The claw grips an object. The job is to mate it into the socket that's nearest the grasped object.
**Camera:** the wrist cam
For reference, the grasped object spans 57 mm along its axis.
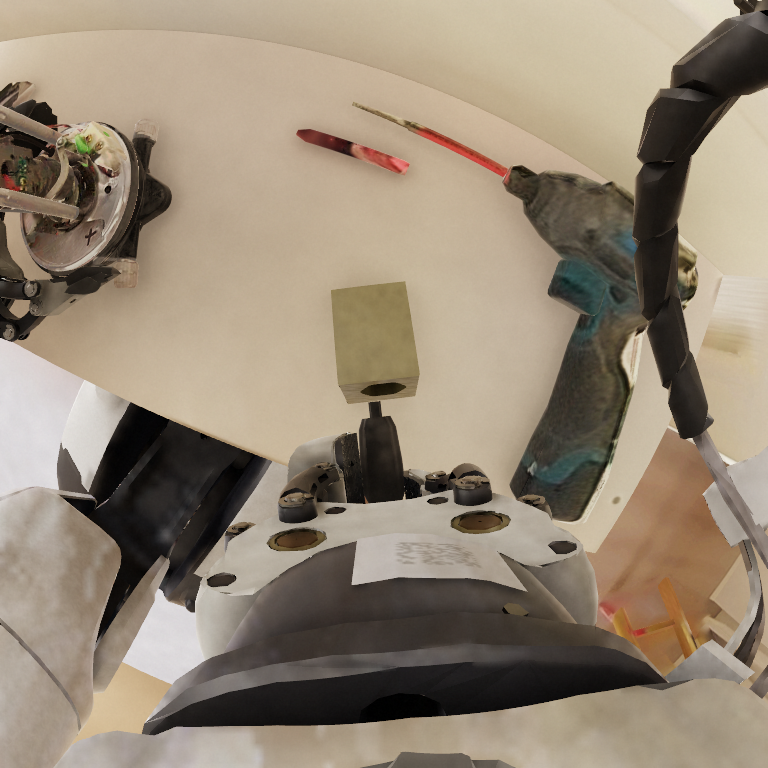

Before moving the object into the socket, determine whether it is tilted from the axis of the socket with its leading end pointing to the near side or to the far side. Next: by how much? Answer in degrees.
near side, 11.9 degrees
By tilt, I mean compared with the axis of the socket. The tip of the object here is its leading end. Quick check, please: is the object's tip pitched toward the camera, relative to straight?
Yes
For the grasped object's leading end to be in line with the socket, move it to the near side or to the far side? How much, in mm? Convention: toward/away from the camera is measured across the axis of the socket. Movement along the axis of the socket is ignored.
far side, 1.6 mm
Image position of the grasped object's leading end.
(374, 401)
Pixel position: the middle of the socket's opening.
(383, 389)
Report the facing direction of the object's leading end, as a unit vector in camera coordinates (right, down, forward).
[-0.11, -0.99, 0.08]
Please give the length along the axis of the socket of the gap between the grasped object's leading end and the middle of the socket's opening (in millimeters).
5.6 mm
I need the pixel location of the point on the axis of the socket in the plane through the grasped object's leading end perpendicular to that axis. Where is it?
(384, 401)
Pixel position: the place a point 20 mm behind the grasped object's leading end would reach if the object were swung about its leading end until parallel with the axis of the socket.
(379, 445)
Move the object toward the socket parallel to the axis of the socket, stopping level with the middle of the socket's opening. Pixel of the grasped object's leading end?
(372, 389)
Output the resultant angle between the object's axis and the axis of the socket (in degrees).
11.9 degrees
